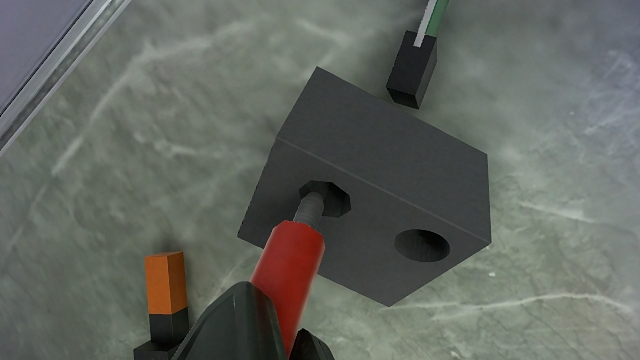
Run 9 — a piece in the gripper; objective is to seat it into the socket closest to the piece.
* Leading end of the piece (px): [315, 195]
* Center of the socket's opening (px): [324, 199]
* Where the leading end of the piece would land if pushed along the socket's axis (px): [318, 190]
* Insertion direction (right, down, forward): [0.27, -0.70, 0.66]

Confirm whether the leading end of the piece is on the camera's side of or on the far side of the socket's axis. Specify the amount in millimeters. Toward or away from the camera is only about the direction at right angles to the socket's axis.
3 mm to the camera's side

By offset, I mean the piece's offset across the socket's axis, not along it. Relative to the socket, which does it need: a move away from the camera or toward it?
away
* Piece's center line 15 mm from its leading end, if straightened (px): [297, 243]

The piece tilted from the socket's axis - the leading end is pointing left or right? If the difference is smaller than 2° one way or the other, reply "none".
none
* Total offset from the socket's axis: 4 mm
